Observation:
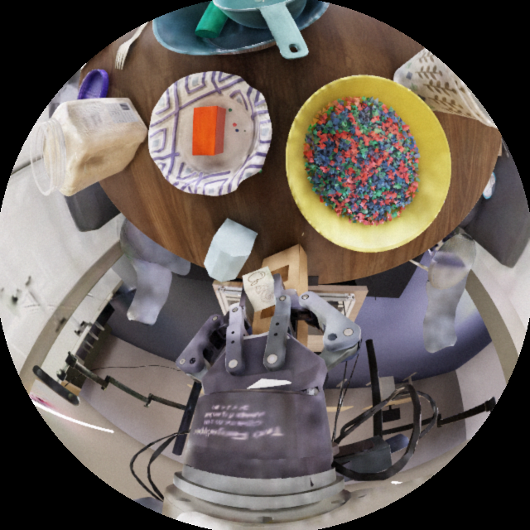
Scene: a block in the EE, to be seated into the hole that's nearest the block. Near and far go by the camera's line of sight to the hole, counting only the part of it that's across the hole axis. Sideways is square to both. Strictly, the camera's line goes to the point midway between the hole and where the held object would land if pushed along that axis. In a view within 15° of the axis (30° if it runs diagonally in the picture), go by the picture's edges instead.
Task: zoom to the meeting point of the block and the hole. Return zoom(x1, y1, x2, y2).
zoom(210, 240, 310, 340)
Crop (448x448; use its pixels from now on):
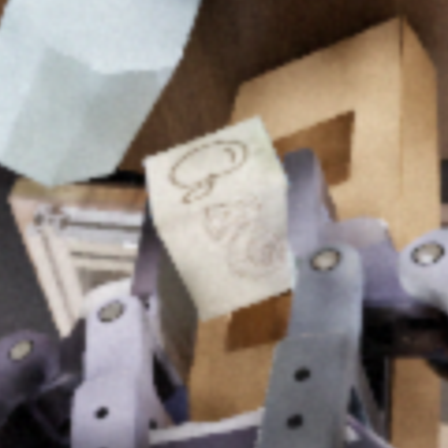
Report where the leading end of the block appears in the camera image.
(251, 263)
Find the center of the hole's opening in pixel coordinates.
(284, 290)
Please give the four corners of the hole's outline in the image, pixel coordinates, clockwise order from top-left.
(242, 260), (344, 227), (334, 326), (222, 354)
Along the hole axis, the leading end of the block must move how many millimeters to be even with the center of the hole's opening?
11.7 mm
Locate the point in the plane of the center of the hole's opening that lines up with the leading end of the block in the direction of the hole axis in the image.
(276, 291)
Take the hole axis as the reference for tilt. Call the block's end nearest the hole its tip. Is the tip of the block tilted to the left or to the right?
The tip is tilted to the left.
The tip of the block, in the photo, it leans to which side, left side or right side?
left
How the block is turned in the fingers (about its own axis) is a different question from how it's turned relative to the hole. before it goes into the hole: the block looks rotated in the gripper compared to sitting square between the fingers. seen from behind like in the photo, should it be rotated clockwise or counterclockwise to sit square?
clockwise
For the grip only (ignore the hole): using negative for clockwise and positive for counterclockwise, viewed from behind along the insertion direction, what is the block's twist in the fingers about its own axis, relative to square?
11.3°
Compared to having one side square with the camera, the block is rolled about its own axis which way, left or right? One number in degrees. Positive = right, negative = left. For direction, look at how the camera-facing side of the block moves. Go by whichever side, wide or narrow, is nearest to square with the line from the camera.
-3.8
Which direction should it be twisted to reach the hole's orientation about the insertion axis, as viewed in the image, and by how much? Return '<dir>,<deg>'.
clockwise,22.9
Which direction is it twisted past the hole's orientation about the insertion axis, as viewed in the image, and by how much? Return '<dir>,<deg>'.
counterclockwise,22.9
